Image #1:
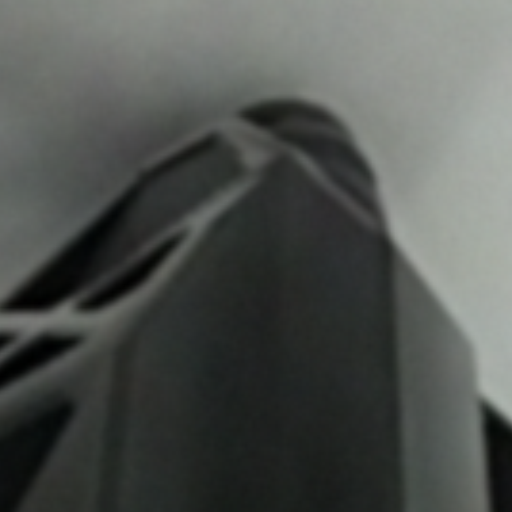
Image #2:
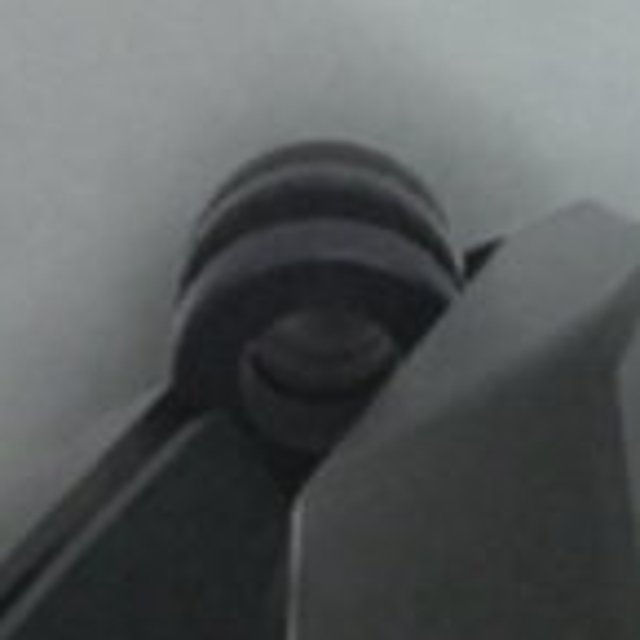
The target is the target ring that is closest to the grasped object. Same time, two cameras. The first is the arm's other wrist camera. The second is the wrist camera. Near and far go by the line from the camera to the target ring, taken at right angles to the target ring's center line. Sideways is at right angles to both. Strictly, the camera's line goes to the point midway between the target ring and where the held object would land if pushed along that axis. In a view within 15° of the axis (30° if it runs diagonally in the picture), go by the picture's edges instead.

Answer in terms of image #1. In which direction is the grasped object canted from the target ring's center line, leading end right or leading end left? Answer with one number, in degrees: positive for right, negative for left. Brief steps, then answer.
Leading end at (303, 227)
10 mm back along its center line: (297, 334)
If it were straight, that would be at (343, 321)
The difference has a component of 46.9 px left
At about 19.65 px/mm, that's 46.9 / 19.65 = 2.4 mm
Its rear end leans asin(2.4 / 10) = 14° that way, so its leading end points right
Answer: +14

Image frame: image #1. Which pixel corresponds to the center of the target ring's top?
(297, 210)

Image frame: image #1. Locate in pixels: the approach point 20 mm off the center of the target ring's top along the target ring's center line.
(381, 409)

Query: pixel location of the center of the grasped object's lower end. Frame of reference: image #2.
(322, 339)

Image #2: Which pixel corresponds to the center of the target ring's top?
(321, 318)

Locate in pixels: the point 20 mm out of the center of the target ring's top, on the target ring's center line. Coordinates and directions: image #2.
(298, 607)

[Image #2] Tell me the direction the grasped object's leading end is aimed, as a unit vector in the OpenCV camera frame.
[-0.04, -0.43, 0.90]

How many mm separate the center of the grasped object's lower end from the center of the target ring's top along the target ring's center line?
1.7 mm

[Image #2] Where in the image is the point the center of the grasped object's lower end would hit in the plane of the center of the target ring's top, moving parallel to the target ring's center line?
(323, 319)

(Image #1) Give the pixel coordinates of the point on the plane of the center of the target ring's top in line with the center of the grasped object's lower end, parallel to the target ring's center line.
(297, 212)
